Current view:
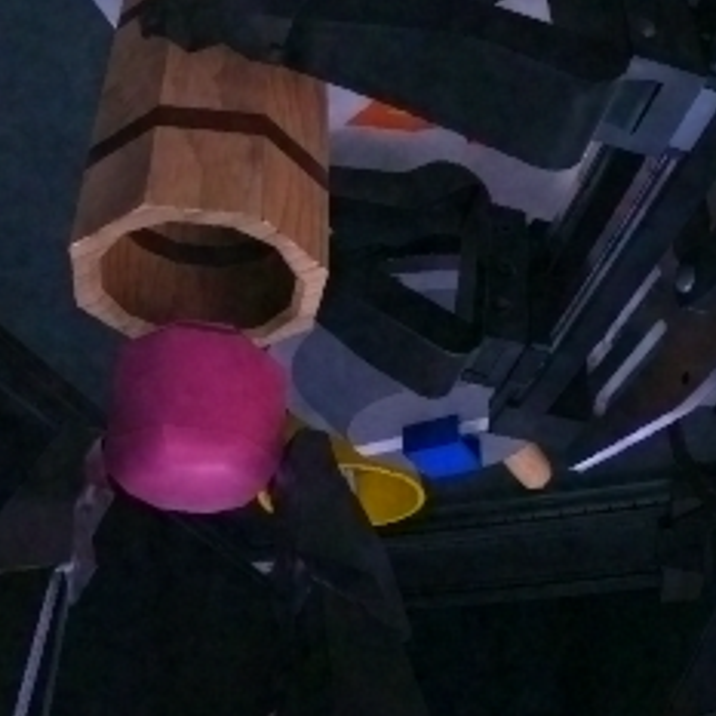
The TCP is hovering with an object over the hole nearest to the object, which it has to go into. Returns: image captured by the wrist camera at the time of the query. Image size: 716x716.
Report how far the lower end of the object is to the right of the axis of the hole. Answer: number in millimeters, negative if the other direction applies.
1.8
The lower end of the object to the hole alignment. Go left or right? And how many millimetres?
1.8 mm left
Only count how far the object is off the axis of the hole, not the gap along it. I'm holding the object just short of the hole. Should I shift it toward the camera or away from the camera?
I should shift it toward the camera.
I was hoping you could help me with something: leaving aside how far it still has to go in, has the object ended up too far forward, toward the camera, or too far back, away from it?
back
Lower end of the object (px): [200, 350]
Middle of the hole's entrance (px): [195, 289]
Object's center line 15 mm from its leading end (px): [193, 432]
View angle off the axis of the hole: 55.3°
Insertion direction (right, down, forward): [0.10, -0.89, 0.44]
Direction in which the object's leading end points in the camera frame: [0.10, -0.90, 0.43]
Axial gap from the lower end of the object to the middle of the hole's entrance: 10.3 mm
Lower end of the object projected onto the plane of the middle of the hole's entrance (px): [205, 298]
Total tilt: 1.0°
